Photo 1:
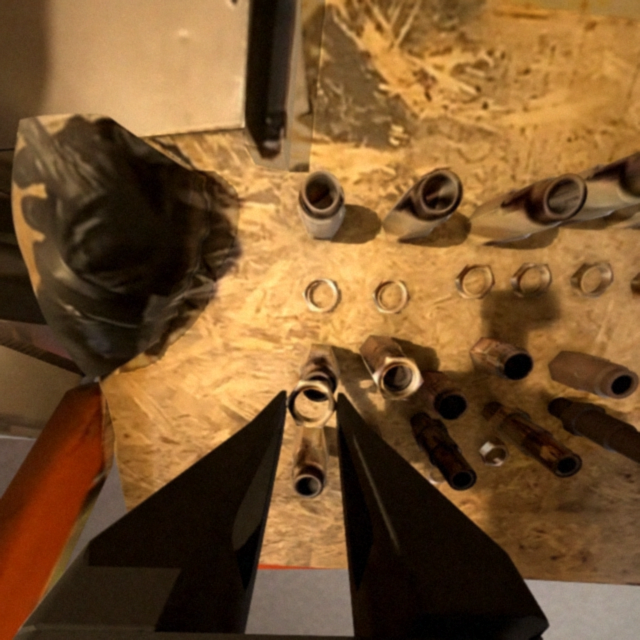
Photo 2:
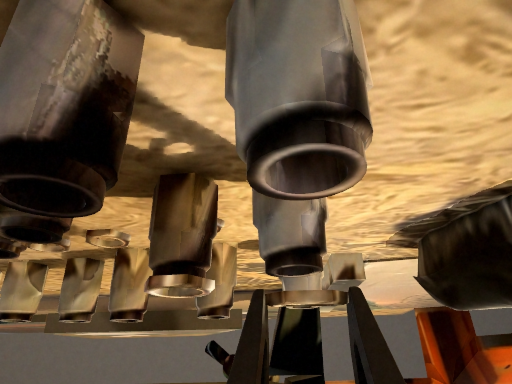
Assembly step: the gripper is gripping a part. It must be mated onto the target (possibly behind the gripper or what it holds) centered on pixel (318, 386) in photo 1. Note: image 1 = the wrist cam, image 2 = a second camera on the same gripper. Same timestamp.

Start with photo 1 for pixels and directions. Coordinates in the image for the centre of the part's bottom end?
(311, 402)

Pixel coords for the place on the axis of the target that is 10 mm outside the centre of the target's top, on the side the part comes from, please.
(318, 396)

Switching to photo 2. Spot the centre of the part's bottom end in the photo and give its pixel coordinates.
(306, 293)

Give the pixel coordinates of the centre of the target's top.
(294, 271)

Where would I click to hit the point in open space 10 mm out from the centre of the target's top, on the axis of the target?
(296, 299)

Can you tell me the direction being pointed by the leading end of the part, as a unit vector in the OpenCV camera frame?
[-0.02, -0.94, 0.35]

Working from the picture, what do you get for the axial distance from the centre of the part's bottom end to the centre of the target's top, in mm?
8.8 mm

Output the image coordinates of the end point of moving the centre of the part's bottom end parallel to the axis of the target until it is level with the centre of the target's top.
(304, 267)

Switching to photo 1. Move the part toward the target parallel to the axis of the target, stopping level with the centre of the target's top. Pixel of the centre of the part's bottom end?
(312, 393)

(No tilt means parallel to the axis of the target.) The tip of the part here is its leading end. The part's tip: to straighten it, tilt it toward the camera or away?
Toward, by 5.5°.

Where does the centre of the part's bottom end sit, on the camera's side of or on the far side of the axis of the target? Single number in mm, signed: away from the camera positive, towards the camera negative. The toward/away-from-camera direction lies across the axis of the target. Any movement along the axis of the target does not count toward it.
+4.7

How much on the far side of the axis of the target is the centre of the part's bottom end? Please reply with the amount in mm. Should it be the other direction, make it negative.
+4.7

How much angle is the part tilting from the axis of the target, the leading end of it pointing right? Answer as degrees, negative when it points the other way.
-0.8

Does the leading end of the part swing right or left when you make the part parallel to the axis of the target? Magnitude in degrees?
right, 0.8°
